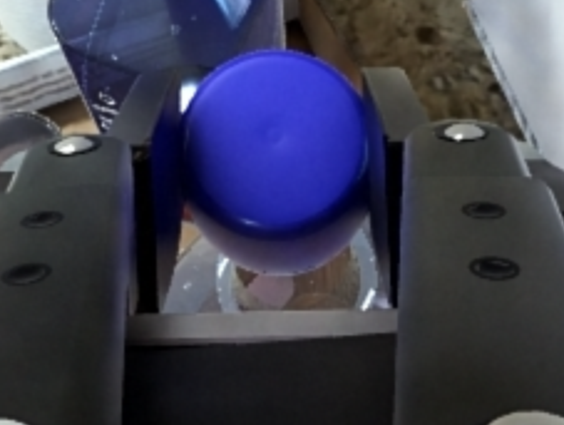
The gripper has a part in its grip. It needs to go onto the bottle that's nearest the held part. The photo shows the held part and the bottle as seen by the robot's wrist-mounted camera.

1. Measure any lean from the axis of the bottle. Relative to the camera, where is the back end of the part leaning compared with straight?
Toward the camera
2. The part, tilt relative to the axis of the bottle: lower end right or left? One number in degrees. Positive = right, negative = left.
-1
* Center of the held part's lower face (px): [279, 184]
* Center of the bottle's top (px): [290, 244]
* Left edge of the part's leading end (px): [191, 199]
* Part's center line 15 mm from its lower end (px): [276, 151]
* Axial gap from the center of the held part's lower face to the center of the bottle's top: 30.0 mm
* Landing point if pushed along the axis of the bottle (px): [290, 244]
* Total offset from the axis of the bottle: 0.1 mm
